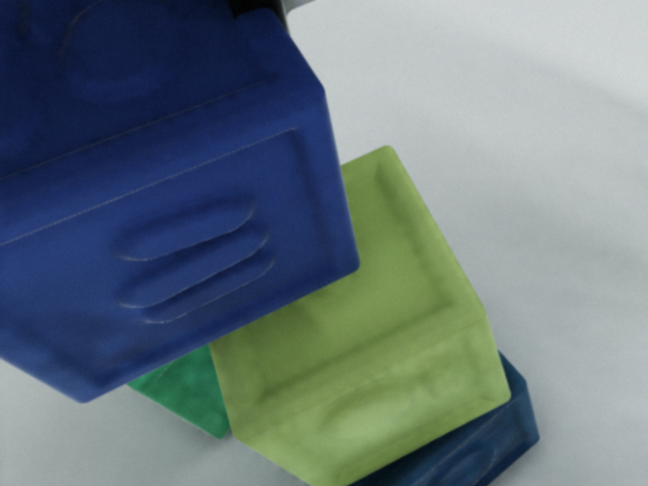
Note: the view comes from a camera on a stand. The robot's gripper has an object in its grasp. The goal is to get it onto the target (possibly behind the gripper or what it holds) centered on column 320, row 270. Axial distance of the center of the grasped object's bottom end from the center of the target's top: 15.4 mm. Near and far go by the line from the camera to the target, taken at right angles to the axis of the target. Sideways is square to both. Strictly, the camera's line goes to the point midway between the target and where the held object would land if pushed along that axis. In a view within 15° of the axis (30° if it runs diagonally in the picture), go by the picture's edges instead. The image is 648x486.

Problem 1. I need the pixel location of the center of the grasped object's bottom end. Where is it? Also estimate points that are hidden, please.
(182, 228)

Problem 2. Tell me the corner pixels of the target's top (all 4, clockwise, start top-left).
(177, 235), (389, 138), (487, 311), (230, 442)

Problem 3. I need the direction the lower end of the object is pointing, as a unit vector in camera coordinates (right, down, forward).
[-0.07, 0.50, 0.86]

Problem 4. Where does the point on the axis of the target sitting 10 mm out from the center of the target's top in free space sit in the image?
(304, 246)

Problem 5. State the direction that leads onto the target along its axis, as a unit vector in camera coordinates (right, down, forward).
[0.12, 0.54, 0.83]

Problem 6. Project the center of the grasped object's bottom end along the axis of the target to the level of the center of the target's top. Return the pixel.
(218, 266)

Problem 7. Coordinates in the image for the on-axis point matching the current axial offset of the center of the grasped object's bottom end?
(294, 231)

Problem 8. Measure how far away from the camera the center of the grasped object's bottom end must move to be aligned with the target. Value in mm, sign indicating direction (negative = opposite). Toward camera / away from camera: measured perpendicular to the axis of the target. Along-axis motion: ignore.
-18

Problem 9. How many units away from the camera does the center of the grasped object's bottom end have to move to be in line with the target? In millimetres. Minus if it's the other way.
-18

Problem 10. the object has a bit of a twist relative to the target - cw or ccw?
ccw

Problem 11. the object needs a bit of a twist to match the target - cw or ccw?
cw

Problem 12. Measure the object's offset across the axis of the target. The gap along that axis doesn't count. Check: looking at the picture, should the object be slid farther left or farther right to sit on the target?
Farther right

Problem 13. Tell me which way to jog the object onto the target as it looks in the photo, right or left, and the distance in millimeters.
Right, 16 millimeters

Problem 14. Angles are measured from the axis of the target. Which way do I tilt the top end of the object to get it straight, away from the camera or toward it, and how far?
Away from the camera, 9.7 degrees

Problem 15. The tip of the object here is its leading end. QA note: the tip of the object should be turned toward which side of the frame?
Right

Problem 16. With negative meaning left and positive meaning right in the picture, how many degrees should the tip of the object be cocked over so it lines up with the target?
6.3°
